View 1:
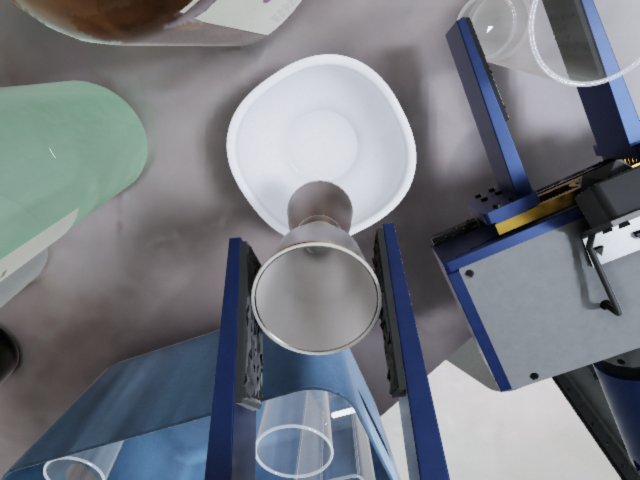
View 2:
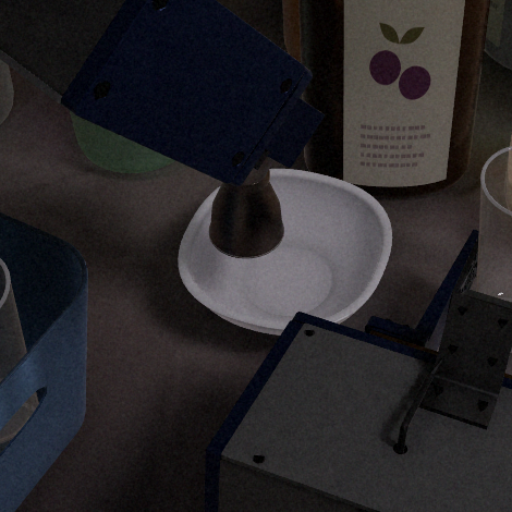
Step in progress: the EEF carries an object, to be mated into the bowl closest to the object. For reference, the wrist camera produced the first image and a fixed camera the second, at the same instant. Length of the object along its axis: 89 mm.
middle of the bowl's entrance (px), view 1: (321, 159)
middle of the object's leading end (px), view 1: (320, 212)
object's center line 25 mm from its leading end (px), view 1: (320, 230)
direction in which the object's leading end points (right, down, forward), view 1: [0.00, -0.40, 0.92]
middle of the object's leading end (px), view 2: (246, 231)
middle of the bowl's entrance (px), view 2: (286, 242)
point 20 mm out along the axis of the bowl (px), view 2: (285, 215)
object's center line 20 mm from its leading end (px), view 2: (246, 201)
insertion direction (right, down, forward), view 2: [-0.04, 0.71, 0.70]
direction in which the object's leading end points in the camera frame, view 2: [-0.08, 0.72, 0.69]
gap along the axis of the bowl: 24.2 mm
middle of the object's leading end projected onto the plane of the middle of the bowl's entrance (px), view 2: (249, 264)
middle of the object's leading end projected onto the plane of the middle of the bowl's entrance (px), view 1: (320, 196)

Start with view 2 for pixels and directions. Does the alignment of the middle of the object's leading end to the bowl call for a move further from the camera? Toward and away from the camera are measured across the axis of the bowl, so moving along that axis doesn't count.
yes

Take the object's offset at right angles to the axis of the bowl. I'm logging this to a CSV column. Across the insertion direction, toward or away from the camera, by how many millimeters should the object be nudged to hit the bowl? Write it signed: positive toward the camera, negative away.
-12.3

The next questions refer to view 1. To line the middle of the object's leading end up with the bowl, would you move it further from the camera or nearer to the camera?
nearer

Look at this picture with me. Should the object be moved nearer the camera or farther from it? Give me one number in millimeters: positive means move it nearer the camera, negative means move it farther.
+22.2 mm
